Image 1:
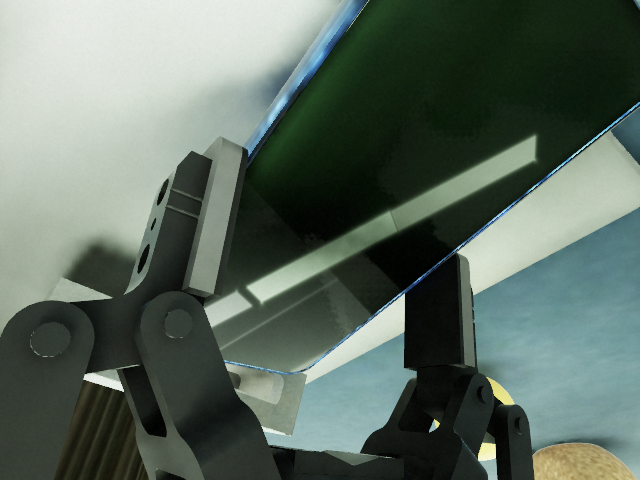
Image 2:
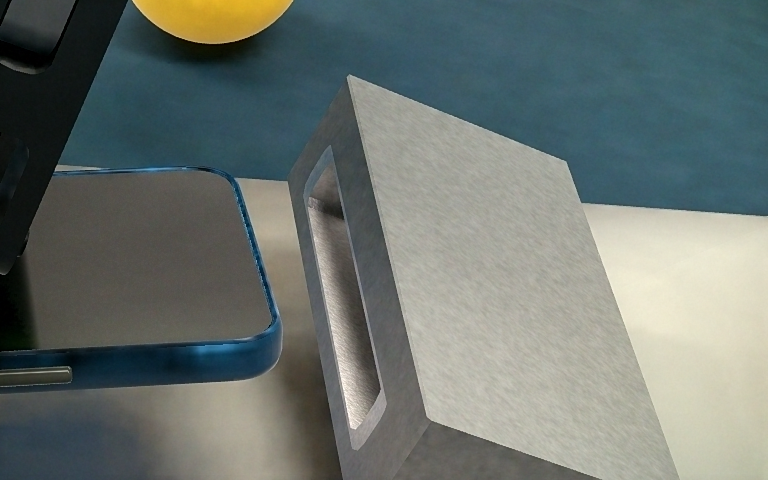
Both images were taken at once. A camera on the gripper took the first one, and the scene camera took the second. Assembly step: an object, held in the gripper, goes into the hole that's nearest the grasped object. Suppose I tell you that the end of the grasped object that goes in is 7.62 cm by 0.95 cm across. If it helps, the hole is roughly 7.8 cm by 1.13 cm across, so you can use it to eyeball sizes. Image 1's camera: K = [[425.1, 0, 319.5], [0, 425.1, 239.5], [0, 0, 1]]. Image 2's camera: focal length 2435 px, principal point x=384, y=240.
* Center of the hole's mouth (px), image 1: x=194, y=359
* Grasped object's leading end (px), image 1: x=219, y=353
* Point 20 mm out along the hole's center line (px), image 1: x=213, y=356
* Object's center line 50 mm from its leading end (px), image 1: x=289, y=281
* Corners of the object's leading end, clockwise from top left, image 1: x=135, y=324, x=288, y=358, x=290, y=377, x=131, y=346
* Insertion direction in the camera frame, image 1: [-0.58, 0.26, 0.77]
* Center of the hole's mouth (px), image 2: x=341, y=289
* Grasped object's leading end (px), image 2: x=260, y=263
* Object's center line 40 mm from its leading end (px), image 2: x=54, y=273
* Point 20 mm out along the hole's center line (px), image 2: x=250, y=256
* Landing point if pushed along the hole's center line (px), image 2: x=332, y=289
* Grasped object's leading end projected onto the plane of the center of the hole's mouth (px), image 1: x=204, y=355

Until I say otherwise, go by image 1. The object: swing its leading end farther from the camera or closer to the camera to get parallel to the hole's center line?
Farther

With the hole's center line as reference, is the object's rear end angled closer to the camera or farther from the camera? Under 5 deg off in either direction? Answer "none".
Farther

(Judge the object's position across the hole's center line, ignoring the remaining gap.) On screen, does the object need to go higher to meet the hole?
No

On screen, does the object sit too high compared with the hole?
Yes

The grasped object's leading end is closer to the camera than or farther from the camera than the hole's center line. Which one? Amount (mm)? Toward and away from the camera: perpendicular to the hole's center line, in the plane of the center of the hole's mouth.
Farther, 4.2 mm

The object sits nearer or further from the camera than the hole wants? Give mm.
Further, 4.2 mm.

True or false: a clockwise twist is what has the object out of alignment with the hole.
False

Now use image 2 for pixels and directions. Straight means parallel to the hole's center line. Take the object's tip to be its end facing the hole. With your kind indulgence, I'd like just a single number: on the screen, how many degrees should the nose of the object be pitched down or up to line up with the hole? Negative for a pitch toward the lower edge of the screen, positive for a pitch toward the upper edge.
-22.5°
